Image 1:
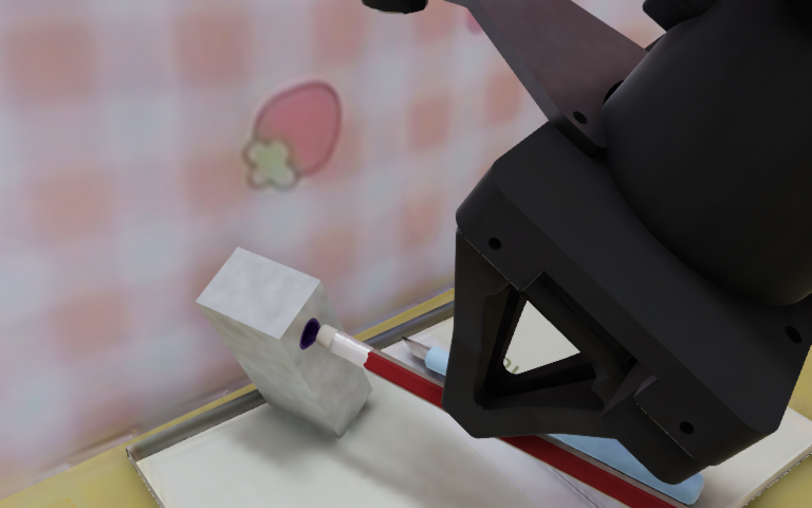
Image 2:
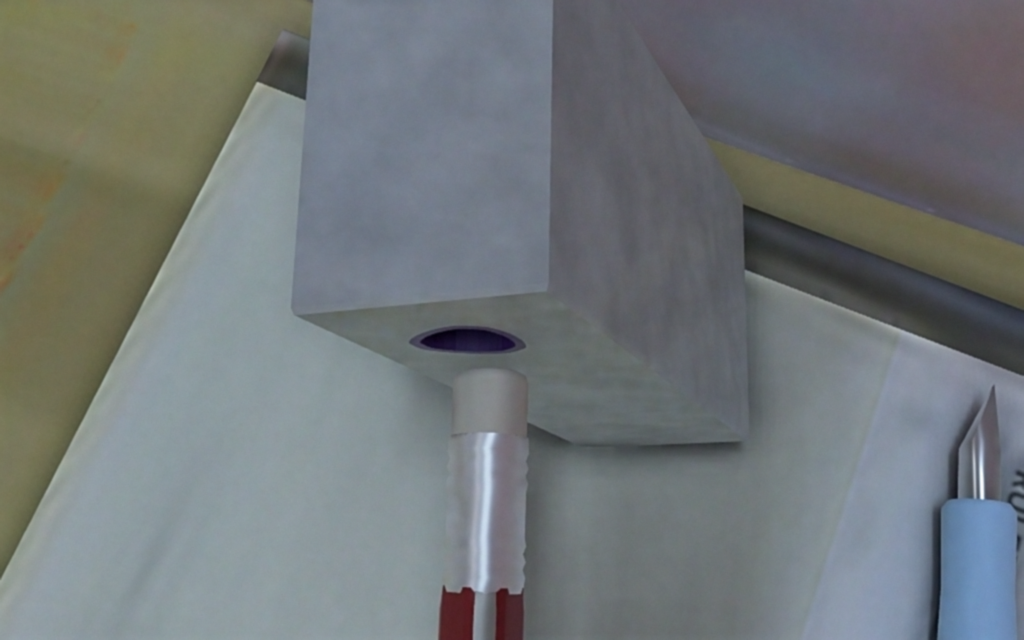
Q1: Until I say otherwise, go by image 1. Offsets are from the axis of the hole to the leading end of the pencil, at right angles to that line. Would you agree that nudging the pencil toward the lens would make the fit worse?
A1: No

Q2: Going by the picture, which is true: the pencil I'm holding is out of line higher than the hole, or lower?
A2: higher

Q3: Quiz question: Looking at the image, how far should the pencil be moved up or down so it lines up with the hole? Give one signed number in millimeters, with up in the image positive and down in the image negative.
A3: -1.6 mm

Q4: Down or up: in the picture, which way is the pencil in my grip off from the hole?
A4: up

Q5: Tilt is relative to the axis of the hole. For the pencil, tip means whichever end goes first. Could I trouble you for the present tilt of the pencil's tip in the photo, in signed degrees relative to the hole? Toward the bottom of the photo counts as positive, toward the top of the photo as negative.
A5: -3°

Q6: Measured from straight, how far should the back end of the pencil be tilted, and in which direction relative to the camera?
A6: 2°, toward the camera

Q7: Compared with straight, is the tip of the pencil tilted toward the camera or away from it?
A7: The tip is tilted 2° toward the camera.

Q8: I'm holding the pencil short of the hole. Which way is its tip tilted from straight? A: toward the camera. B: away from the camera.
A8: A
